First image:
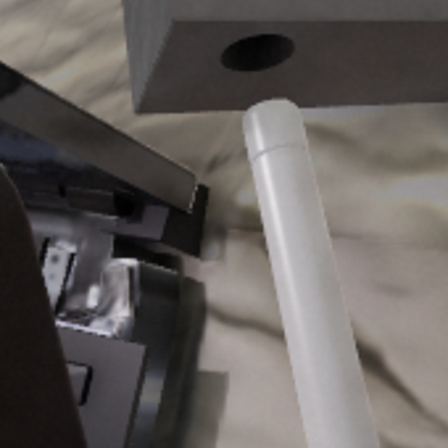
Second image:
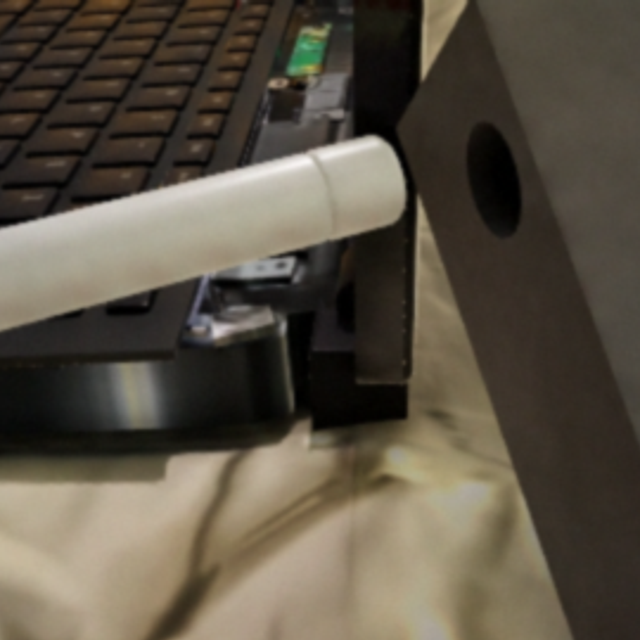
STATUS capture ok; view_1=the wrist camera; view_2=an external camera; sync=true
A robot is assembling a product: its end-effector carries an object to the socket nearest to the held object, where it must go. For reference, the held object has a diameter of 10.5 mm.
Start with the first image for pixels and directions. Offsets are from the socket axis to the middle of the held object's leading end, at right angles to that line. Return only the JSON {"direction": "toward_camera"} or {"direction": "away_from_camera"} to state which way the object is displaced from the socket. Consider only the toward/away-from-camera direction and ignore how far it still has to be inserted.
{"direction": "toward_camera"}
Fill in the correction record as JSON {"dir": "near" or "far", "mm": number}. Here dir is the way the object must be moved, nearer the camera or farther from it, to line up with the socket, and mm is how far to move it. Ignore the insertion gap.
{"dir": "far", "mm": 5.0}
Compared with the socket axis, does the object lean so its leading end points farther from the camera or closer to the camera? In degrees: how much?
1 degree closer
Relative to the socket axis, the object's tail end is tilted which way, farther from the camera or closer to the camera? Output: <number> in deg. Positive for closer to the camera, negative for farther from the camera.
-1
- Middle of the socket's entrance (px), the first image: (257, 53)
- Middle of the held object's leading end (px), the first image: (269, 108)
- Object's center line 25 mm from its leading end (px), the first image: (299, 245)
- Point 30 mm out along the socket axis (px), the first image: (287, 202)
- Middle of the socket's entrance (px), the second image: (492, 180)
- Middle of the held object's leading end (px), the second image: (392, 176)
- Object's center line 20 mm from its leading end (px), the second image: (229, 219)
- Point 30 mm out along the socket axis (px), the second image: (261, 235)
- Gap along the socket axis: 14.0 mm
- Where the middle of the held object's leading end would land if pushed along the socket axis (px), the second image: (500, 152)
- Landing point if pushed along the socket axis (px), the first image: (255, 41)
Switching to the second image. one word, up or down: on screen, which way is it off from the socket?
up
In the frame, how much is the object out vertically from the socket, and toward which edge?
3.2 mm, toward the top edge
